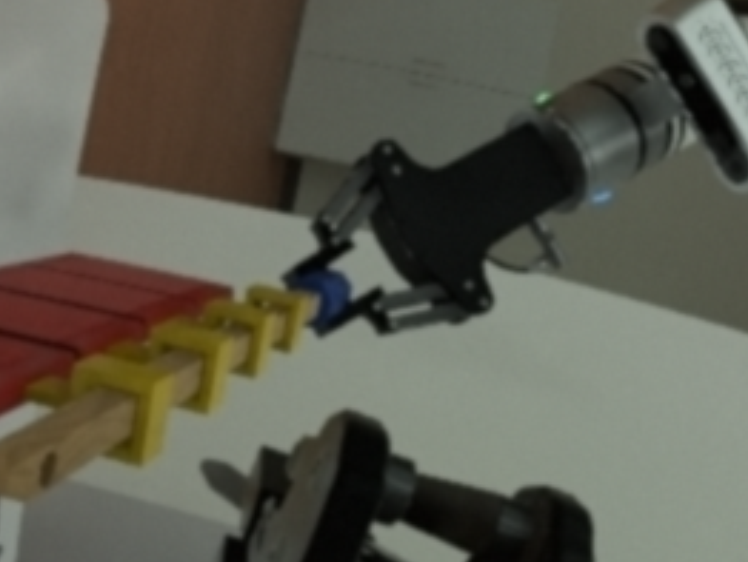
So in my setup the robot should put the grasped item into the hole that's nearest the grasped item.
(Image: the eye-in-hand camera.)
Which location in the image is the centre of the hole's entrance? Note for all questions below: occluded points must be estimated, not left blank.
(47, 469)
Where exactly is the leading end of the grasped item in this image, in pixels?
(202, 463)
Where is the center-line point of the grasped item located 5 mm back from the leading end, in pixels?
(223, 478)
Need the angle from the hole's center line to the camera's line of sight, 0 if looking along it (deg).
67
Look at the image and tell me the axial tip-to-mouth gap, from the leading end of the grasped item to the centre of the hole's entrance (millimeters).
26.8
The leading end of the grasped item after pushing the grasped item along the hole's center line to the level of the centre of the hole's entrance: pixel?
(62, 426)
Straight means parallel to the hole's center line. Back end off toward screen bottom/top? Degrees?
Toward screen bottom, 19°
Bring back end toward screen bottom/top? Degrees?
Toward screen top, 19°
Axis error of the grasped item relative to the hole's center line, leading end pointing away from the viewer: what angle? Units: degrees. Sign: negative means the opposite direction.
18
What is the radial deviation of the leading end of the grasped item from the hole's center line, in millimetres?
8.1
